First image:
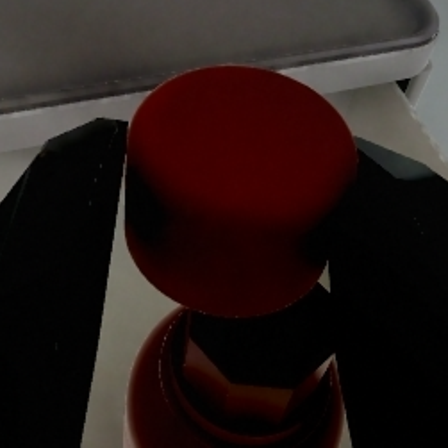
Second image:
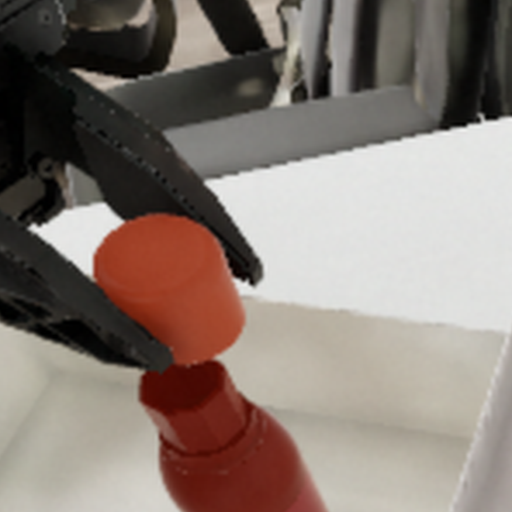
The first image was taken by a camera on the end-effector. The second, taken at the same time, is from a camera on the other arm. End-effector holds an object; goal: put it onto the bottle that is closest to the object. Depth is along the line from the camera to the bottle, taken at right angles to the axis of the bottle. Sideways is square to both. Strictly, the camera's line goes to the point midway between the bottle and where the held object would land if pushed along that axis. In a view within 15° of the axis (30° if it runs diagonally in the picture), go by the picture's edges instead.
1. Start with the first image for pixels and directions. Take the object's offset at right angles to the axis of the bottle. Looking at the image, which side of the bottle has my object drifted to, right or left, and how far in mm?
Left, 8.8 mm

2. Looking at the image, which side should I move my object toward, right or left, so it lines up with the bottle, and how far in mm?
Right, 8.8 mm

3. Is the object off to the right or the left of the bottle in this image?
The left

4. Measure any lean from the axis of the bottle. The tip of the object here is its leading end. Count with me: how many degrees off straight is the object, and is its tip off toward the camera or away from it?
5 degrees, toward the camera.

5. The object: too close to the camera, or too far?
Too far

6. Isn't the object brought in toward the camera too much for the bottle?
No
